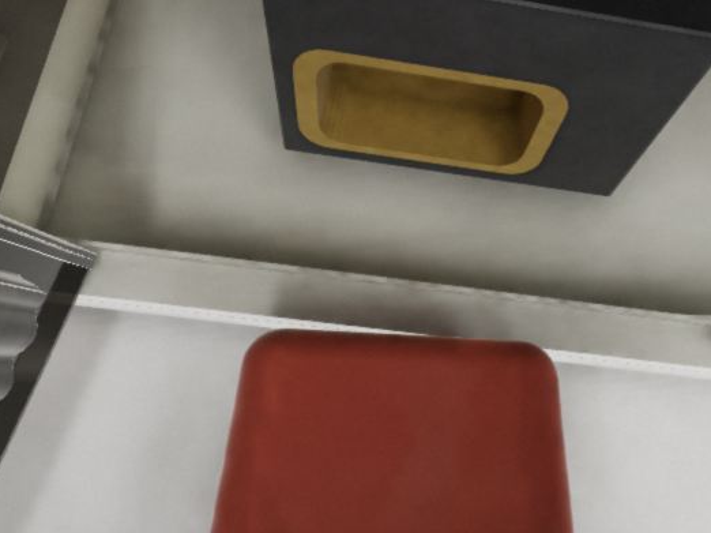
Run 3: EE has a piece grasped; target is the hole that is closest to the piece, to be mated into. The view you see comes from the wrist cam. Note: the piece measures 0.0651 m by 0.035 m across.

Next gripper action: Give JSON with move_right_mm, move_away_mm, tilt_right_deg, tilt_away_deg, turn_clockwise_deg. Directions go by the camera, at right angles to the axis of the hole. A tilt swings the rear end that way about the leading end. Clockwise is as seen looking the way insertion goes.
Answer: {"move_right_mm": 0.1, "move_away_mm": 5.4, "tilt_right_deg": -4, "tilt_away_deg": 0, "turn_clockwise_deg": 0}
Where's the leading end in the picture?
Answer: (401, 349)
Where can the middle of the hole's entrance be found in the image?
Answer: (426, 119)
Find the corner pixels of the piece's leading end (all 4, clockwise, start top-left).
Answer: (262, 321), (543, 336), (510, 371), (277, 360)
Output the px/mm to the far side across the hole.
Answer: 2.2
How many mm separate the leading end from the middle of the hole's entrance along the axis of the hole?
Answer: 72.8 mm
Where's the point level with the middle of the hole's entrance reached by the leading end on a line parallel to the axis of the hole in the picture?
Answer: (427, 107)
